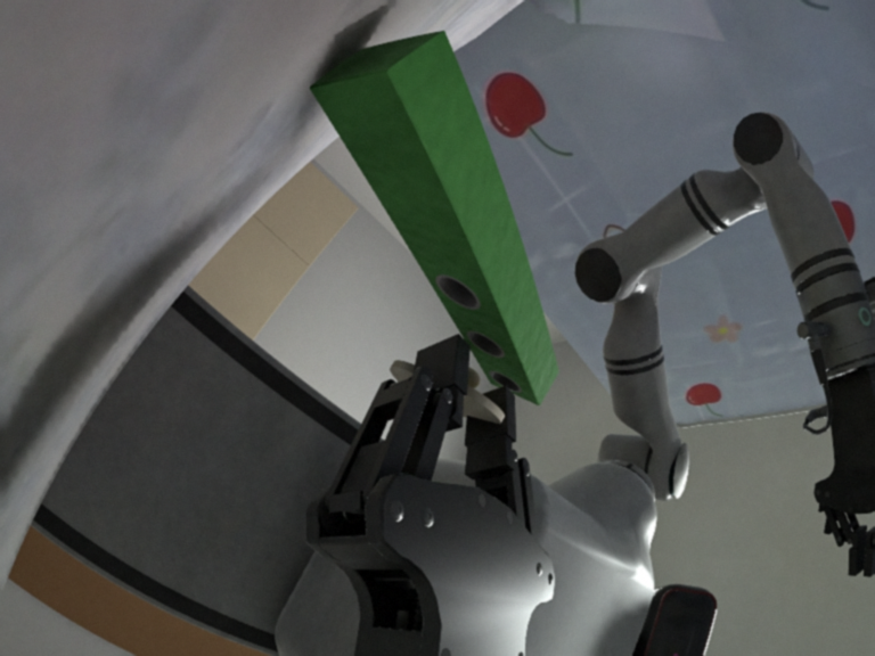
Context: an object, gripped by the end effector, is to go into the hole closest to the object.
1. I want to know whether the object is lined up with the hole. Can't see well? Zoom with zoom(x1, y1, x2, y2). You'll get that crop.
zoom(410, 300, 530, 420)
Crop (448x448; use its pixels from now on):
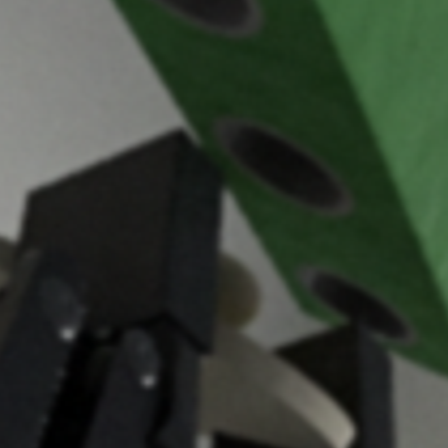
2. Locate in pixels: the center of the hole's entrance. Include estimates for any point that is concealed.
(282, 167)
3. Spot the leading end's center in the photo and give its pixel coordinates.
(221, 257)
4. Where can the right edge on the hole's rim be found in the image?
(341, 205)
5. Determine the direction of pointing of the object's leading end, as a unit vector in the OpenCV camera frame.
[0.49, -0.79, 0.37]
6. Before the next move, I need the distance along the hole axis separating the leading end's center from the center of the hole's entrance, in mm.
12.1 mm
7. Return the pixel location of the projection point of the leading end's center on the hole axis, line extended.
(222, 258)
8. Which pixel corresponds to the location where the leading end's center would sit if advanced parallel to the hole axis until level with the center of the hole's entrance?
(281, 166)
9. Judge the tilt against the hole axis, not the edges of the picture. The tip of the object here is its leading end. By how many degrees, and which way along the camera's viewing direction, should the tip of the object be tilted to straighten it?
4.3° toward the camera
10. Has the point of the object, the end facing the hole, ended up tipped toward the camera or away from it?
Away from it
